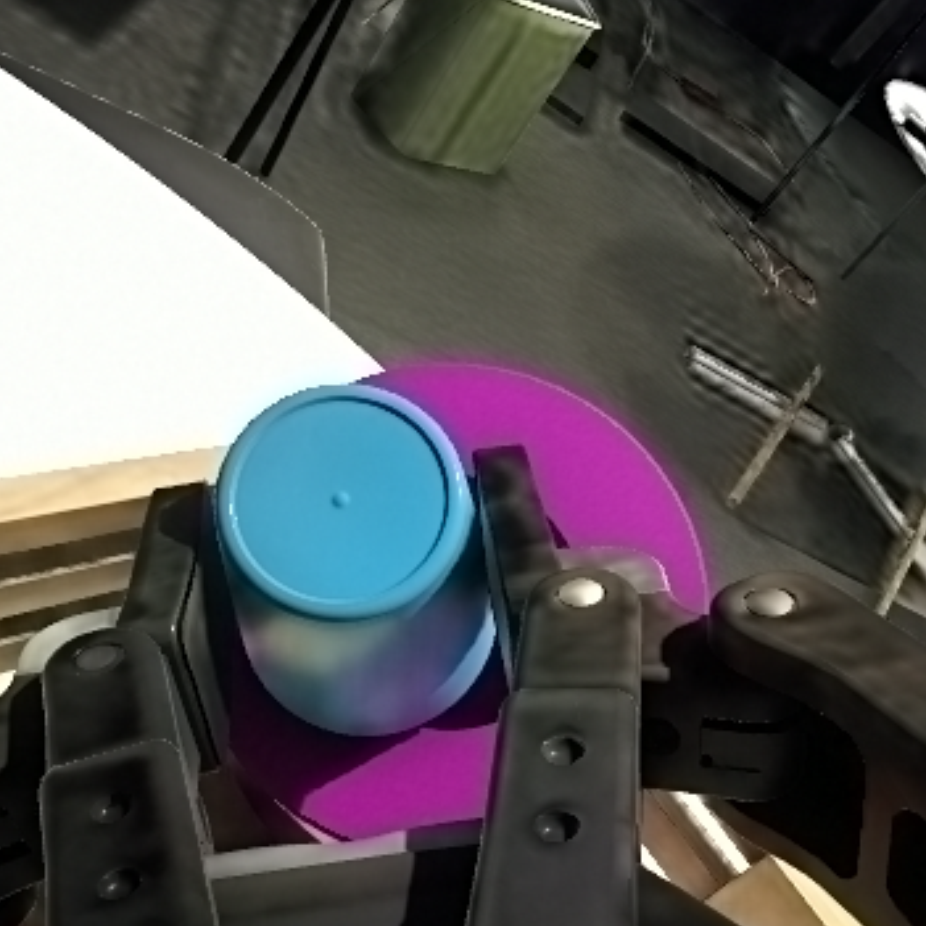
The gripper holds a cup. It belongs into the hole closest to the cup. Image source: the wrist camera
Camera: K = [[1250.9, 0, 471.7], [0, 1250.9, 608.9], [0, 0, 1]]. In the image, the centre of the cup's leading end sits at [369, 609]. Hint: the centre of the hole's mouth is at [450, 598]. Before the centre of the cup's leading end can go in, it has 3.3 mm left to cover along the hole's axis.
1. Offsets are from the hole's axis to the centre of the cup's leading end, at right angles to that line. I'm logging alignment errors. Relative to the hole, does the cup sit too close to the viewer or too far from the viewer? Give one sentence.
It sits too close to the viewer.
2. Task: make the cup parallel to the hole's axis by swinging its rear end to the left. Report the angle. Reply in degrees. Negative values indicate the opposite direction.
-1
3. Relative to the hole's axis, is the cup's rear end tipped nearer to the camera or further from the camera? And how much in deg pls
Nearer, 1 deg
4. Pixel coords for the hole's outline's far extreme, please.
[436, 475]
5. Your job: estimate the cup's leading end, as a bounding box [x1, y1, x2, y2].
[241, 488, 497, 736]
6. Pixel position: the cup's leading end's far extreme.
[358, 489]
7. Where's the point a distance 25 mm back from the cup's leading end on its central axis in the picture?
[357, 565]
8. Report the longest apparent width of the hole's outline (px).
266 px
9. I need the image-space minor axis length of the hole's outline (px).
254 px
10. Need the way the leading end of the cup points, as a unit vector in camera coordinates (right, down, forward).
[-0.01, 0.25, 0.97]
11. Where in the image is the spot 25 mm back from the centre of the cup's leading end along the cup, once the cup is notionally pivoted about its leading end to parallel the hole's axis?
[359, 561]
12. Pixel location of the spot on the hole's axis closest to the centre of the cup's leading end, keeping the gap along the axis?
[450, 593]
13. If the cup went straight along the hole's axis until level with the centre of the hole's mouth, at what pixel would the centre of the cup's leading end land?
[370, 615]
